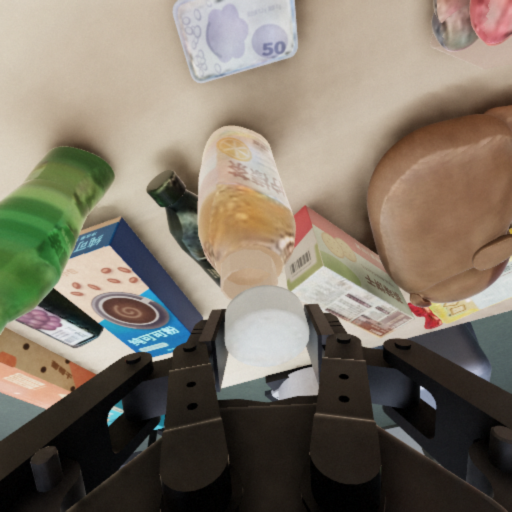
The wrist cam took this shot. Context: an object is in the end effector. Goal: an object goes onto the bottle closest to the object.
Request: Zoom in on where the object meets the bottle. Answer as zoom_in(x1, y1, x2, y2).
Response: zoom_in(160, 210, 320, 370)
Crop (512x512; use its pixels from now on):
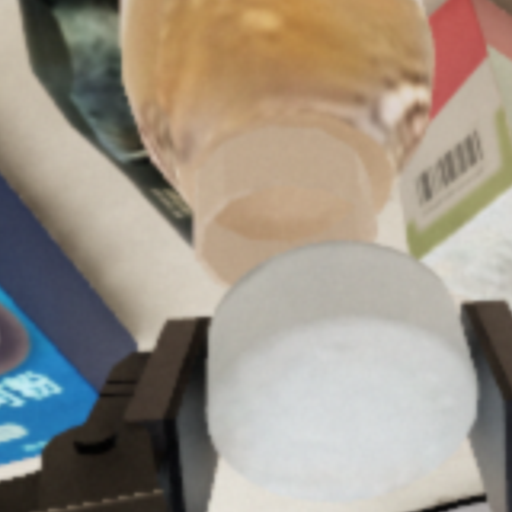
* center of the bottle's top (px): [286, 244]
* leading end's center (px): [333, 335]
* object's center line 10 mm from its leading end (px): [339, 383]
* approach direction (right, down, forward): [-0.07, -0.69, 0.72]
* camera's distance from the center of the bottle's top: 17.8 cm
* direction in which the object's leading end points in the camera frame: [-0.07, -0.55, 0.83]
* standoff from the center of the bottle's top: 25.7 mm
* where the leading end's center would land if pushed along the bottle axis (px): [320, 212]

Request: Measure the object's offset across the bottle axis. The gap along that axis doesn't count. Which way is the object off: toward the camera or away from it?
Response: Toward the camera, 7.7 mm.

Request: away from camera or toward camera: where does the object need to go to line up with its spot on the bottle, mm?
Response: away from camera, 7.7 mm

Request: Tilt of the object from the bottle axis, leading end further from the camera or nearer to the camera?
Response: further

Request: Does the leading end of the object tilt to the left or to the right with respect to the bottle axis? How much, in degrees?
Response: left, 1°
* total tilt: 10°
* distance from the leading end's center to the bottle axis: 10.0 mm
